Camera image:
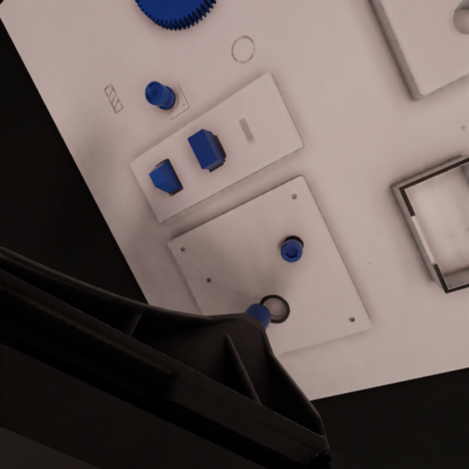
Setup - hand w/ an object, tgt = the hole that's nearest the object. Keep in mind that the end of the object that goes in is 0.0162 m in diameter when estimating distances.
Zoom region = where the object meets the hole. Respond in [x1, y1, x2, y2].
[220, 260, 320, 360]
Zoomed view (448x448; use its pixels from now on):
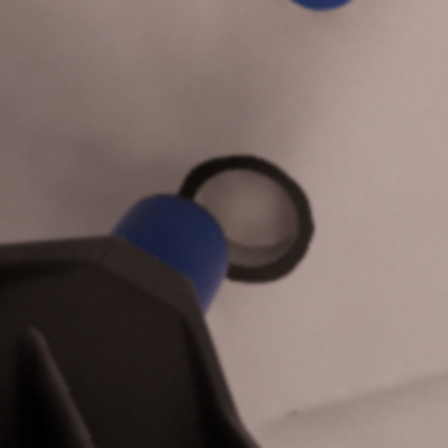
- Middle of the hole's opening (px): (244, 220)
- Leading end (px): (172, 248)
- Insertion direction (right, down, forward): [0.28, -0.20, 0.94]
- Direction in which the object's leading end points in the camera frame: [0.33, -0.12, 0.94]
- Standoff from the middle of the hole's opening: 27.6 mm
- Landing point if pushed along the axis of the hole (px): (207, 167)
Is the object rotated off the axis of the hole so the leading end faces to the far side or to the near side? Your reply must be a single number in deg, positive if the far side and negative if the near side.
3.4
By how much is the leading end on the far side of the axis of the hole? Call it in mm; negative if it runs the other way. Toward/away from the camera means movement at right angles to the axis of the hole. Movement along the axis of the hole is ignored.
-6.0
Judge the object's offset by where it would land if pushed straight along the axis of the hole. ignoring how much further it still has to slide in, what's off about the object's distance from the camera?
it's too close
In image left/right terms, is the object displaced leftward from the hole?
Yes
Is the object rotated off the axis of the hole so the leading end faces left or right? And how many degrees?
Right, 4.1°
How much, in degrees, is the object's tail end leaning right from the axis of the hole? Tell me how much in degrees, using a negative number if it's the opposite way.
-4.1
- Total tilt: 5.3°
